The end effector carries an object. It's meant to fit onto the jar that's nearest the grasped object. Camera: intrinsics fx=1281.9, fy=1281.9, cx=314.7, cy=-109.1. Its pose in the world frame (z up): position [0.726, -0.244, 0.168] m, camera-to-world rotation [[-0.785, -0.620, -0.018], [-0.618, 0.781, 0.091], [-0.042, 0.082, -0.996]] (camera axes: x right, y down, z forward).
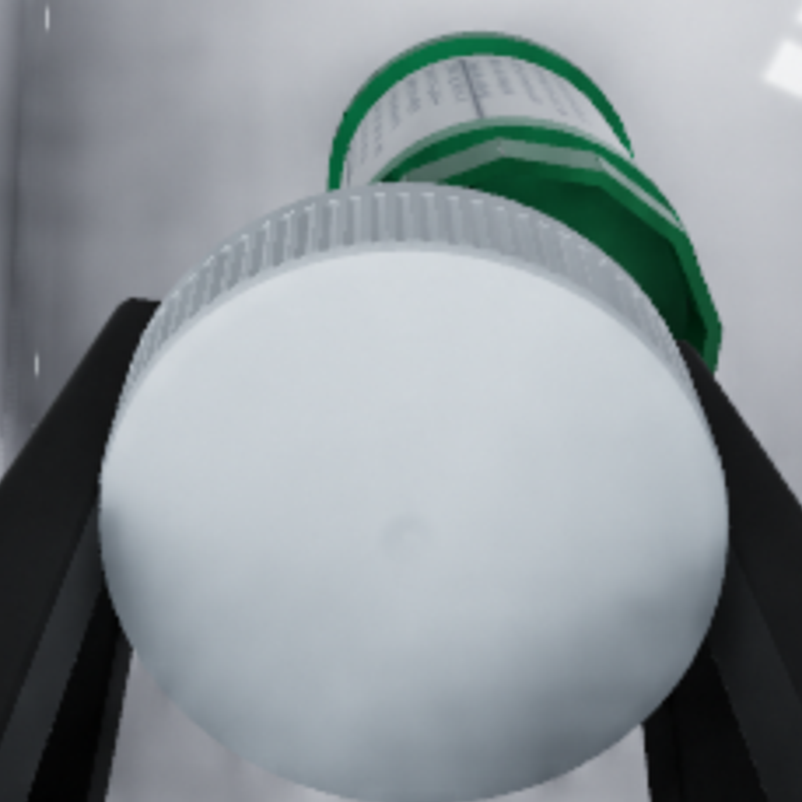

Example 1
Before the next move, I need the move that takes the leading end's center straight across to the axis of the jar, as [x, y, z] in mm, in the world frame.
[-11.1, -4.5, 0.0]

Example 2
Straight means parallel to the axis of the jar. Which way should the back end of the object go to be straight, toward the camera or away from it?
Toward the camera, by 6°.

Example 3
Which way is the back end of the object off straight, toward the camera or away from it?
Away from the camera, by 6°.

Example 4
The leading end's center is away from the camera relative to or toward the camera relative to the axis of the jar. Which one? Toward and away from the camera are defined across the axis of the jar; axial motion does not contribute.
toward

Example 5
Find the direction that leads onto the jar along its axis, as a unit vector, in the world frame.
[0.00, 0.00, -1.00]

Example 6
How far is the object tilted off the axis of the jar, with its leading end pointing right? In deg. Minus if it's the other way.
1

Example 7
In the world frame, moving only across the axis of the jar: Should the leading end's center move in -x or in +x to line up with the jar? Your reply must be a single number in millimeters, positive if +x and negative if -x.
-11.1

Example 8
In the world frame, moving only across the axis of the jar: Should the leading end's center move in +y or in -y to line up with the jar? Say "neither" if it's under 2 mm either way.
-y
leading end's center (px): (406, 453)
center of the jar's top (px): (525, 347)
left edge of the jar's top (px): (332, 376)
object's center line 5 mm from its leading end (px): (408, 500)
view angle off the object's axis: 35°
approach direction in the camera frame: [0.04, -0.08, 1.00]
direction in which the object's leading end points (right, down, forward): [0.05, -0.19, 0.98]
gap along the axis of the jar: 25.2 mm
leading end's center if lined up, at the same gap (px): (568, 502)
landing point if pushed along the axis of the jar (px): (398, 308)
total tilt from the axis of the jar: 6°
